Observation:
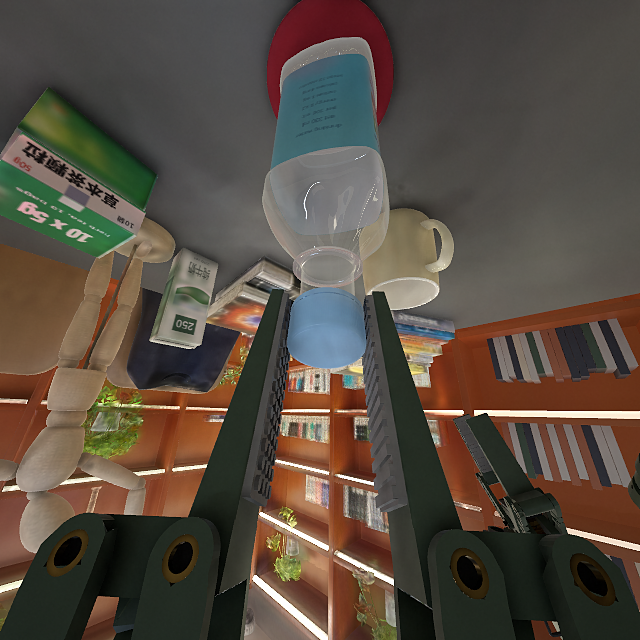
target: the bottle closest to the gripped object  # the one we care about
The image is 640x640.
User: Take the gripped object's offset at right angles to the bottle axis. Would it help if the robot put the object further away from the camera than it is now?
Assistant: Yes

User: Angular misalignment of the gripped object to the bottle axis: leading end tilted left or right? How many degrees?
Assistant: 0°

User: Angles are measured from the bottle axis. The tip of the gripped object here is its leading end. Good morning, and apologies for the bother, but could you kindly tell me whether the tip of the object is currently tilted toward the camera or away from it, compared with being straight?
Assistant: Away

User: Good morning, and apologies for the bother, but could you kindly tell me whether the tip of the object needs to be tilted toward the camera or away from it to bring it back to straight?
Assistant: Toward

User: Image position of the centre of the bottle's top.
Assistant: [327, 271]

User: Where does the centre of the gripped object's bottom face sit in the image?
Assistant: [327, 313]

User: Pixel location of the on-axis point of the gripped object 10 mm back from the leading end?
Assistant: [326, 331]

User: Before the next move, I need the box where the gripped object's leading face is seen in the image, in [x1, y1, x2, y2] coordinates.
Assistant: [291, 286, 363, 335]

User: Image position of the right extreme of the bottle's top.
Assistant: [363, 271]

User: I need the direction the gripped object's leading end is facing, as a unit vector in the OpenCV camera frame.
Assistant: [0.03, -0.76, 0.65]

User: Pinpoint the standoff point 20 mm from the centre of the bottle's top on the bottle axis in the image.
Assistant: [327, 309]

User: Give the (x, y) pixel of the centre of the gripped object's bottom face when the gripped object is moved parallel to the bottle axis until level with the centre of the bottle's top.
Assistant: [327, 268]

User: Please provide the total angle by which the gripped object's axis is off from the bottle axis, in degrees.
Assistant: 19
